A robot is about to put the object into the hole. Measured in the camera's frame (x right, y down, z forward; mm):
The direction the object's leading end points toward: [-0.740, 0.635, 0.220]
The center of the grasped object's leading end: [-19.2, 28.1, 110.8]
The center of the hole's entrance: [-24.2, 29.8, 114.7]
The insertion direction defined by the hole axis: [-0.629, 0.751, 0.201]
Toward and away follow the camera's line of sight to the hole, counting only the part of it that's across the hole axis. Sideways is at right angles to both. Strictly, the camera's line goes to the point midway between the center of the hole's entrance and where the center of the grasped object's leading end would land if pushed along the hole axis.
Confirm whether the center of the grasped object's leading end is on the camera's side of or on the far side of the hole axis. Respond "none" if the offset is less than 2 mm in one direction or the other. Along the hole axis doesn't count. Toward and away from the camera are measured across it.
camera's side
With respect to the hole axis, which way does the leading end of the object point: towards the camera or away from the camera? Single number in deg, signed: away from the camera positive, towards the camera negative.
1
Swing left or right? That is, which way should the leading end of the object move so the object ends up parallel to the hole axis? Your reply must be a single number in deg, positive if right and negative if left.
9
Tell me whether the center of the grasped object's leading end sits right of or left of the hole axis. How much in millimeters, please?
right, 2.8 mm
